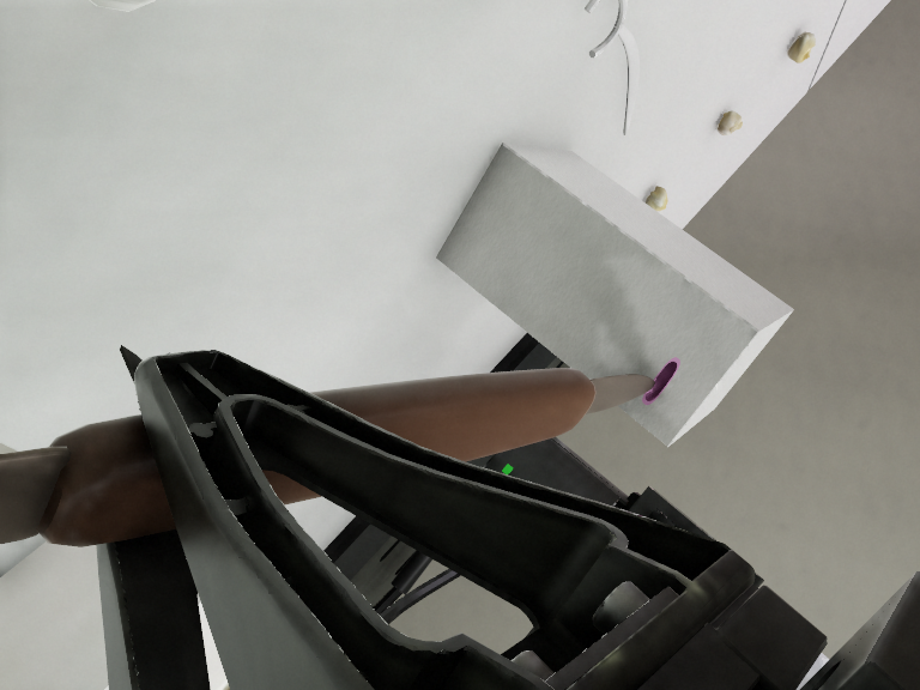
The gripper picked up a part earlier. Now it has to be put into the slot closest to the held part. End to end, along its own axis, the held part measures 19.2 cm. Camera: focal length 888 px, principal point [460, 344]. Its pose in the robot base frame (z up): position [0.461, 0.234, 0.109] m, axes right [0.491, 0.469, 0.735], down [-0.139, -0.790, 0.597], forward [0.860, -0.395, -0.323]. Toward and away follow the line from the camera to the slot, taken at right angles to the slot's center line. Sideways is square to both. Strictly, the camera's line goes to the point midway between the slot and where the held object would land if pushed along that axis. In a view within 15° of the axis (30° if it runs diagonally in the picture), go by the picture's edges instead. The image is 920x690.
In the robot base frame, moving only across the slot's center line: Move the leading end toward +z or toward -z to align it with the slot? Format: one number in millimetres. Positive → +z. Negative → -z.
1.2

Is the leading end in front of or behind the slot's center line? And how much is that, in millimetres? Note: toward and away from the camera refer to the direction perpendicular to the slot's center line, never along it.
behind, 2.7 mm

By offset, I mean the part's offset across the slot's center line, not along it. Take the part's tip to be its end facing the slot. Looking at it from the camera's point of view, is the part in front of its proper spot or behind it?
behind

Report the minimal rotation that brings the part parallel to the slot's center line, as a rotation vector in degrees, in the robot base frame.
[0, 9, 0]

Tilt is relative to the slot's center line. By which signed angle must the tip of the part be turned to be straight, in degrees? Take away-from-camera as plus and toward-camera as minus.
+4°

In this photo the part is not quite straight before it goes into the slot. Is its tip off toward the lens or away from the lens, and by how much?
Toward the lens, 4°

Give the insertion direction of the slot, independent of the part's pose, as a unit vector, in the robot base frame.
[1.00, 0.00, 0.00]

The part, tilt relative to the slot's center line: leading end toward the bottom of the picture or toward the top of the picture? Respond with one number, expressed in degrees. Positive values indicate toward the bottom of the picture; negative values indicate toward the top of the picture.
9
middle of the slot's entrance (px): [661, 381]
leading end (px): [652, 385]
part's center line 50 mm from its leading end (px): [558, 402]
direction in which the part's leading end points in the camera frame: [0.60, -0.04, 0.80]
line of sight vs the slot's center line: 20 degrees
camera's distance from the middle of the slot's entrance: 24.7 cm
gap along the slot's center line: 0.1 mm
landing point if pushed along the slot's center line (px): [652, 385]
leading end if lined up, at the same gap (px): [660, 381]
